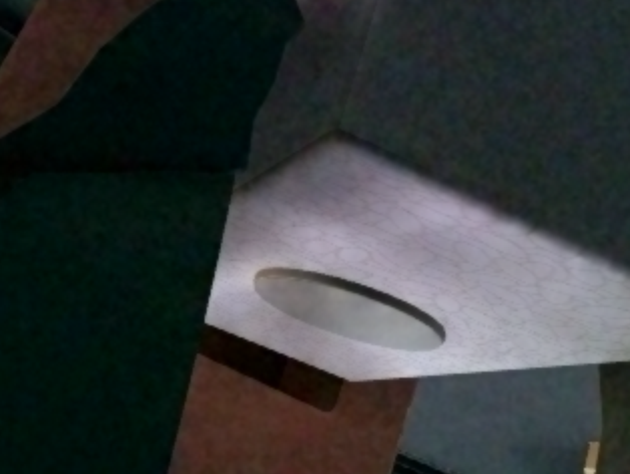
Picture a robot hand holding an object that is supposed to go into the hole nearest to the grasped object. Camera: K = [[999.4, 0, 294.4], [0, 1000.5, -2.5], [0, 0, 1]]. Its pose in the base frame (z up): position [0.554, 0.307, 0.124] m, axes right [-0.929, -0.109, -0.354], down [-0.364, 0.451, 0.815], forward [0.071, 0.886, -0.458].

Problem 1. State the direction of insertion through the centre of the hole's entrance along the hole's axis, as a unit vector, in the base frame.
[0.26, 0.96, 0.00]
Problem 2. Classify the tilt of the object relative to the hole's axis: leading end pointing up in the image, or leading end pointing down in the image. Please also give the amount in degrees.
1° down
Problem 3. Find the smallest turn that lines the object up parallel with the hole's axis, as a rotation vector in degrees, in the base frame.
[-2, 0, 0]
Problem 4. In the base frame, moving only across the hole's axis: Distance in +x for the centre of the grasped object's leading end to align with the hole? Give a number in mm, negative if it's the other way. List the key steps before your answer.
Move down in the image ≈ -0.3 mm, along [-0.67, 0.18, 0.72]
Move away from the camera ≈ -2.7 mm, along [-0.70, 0.19, -0.69]
x: -0.3 × -0.67 + -2.7 × -0.7 = 2.1 mm
Answer: 2.1
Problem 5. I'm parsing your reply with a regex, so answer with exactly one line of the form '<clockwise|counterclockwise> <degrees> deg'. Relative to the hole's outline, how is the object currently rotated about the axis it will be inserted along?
counterclockwise 3 deg
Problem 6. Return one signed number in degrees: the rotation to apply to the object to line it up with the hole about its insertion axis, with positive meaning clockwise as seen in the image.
3
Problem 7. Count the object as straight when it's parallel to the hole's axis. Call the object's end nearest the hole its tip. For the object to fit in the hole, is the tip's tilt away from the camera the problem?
No
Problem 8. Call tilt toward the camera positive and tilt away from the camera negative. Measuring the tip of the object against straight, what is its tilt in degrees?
+2°
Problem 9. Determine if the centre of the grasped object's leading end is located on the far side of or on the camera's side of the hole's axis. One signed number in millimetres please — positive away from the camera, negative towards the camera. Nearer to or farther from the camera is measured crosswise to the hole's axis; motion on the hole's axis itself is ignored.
2.7
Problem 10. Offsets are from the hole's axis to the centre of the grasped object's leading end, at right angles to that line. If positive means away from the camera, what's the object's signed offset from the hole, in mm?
+2.7 mm
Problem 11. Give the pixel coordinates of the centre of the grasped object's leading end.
[255, 252]
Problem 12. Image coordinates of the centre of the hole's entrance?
[233, 258]
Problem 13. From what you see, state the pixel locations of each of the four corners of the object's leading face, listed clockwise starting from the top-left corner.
[158, 122], [395, 227], [354, 384], [95, 280]
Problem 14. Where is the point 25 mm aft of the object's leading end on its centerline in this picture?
[331, 219]
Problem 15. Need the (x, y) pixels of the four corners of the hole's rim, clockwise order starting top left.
[137, 106], [392, 234], [332, 415], [50, 285]
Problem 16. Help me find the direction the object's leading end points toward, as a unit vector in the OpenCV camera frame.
[-0.37, 0.36, 0.86]
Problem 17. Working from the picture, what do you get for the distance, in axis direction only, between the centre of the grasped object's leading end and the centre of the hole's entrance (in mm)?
1.3
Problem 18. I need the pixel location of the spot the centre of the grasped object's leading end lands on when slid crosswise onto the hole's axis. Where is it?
[236, 257]
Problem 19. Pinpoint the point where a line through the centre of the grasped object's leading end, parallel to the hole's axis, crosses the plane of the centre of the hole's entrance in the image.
[252, 253]
